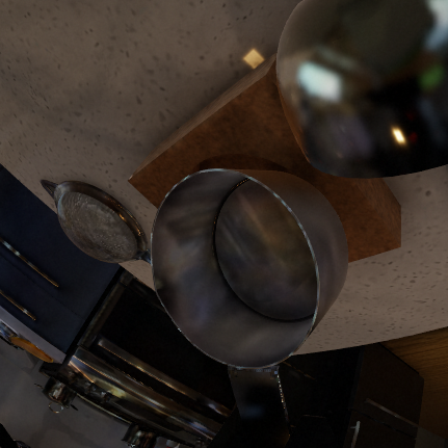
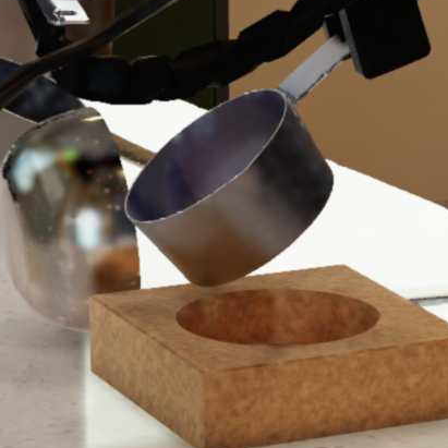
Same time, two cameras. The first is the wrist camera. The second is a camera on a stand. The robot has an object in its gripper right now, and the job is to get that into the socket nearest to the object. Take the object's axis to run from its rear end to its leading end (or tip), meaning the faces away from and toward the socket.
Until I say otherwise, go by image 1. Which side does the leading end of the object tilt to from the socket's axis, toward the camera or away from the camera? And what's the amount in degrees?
Away, 27 deg

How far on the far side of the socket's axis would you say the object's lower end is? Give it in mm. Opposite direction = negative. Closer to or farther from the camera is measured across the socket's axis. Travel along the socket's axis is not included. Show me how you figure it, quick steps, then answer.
Image 1: leading end at [274, 250], socket at [251, 213]
Image 2: leading end at [261, 226], socket at [278, 316]
Let g be the gap along the axis, d the offset away from image 1's camera, and s the offset to the right in image 1
s ≈ 12.0 mm
In image 1 it looks 8.0 mm out along the axis: 0.76 g + 0.65 d - 0.04 s = 8.0
In image 2 it looks 25.3 mm out along the axis: 0.96 g - 0.14 d + 0.24 s = 25.3
Solving: g = 21.6 mm, d = -12.2 mm
Answer: -12.2

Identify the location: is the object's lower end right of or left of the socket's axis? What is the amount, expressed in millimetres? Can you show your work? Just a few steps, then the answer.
Leading end at [274, 250], socket at [251, 213]
Gap along the axis ≈ 21.5 mm
Pushed straight in, it lands at [288, 204]
Its miss has a component of 32.2 px right
Scale that way ≈ 2.67 px/mm
Offset = 32.2 / 2.67 = 12.1 mm
Answer: Right, 12.1 mm

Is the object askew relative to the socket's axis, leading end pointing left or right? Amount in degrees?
Right, 26 deg
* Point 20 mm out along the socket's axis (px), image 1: [234, 253]
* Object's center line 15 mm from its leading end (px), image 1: [247, 263]
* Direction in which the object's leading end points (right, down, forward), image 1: [0.65, -0.09, 0.75]
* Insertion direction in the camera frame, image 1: [0.37, -0.65, 0.67]
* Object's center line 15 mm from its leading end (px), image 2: [230, 187]
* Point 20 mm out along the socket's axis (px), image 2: [278, 247]
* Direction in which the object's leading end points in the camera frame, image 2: [0.56, 0.72, 0.42]
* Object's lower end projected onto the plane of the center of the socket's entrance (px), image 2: [261, 300]
